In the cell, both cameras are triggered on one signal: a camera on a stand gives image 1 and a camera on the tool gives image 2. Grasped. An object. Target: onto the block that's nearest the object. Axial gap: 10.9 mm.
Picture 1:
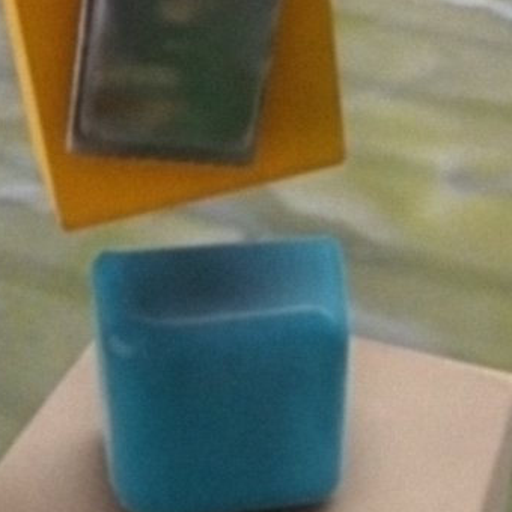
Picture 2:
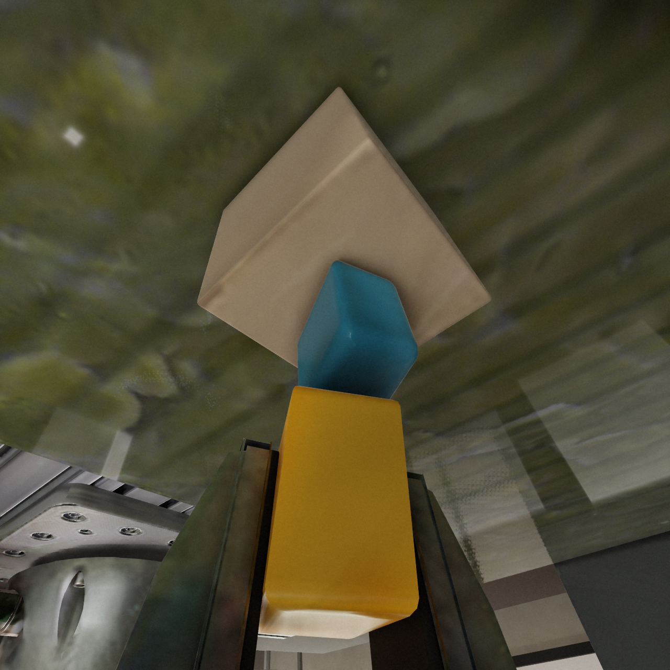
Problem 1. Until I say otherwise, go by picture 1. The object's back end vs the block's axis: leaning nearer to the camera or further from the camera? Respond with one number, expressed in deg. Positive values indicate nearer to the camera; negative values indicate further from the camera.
-6
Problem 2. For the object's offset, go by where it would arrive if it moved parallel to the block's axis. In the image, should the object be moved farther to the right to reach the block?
Yes
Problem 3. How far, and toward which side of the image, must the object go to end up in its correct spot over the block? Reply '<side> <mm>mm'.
right 4mm
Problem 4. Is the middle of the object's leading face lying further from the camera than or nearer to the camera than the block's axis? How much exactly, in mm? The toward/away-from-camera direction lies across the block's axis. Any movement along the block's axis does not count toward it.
further, 8 mm
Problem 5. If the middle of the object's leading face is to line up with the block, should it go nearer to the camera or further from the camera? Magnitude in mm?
nearer, 8 mm
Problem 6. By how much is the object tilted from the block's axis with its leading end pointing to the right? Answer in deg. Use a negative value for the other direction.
7
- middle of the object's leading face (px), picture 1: (189, 169)
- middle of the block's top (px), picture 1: (223, 281)
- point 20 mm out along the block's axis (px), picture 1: (221, 135)
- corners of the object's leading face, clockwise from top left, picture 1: (39, 168), (296, 109), (348, 170), (62, 240)
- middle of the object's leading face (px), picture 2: (328, 433)
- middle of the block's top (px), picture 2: (361, 388)
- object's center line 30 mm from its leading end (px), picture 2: (318, 615)
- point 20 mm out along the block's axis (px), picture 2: (377, 470)
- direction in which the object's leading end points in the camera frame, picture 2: [0.04, -0.72, 0.69]
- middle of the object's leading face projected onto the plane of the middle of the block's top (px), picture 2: (324, 391)
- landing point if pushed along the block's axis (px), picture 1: (191, 244)
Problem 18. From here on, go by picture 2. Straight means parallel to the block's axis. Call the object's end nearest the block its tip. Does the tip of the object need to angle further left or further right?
Further left
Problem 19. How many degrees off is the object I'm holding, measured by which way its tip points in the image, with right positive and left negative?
8°
